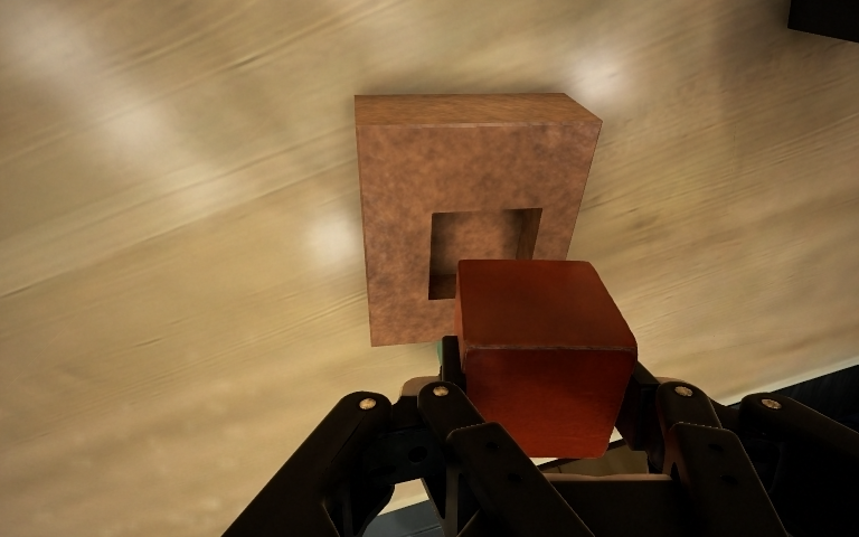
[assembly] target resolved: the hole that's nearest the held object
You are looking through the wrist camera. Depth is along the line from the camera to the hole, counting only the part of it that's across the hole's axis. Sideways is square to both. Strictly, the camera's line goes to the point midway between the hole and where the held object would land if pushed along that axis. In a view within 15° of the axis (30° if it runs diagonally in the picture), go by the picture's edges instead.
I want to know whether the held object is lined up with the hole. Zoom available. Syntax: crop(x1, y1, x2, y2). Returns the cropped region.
crop(260, 160, 620, 520)
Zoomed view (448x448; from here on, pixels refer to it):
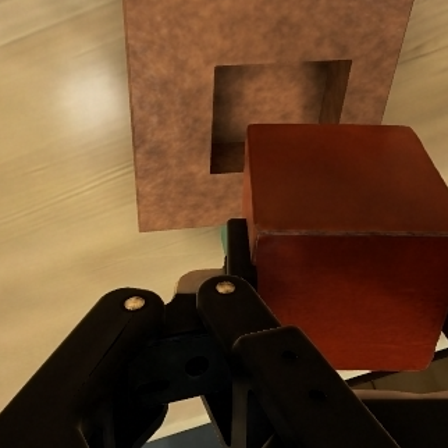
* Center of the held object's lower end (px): x=319, y=188
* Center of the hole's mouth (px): x=277, y=120
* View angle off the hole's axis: 39°
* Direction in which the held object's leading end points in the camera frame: [0.01, -0.52, 0.85]
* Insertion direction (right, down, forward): [-0.15, -0.60, 0.79]
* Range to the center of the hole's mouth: 21.4 cm
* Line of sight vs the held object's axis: 38°
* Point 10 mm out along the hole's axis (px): x=283, y=135
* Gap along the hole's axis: 42 mm
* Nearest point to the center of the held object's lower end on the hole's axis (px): x=308, y=192
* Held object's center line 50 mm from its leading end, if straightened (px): x=379, y=319
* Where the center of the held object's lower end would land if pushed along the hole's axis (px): x=287, y=116

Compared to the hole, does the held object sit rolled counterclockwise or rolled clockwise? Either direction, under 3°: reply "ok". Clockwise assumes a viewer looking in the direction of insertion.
ok

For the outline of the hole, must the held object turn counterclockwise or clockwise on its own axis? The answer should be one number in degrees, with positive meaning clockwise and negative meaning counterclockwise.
1

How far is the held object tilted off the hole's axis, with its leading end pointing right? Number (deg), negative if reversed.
6

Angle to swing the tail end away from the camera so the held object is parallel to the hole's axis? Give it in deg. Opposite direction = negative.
9

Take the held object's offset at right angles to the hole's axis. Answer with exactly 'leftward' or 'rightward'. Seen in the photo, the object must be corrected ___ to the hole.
leftward

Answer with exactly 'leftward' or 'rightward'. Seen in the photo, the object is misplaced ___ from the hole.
rightward
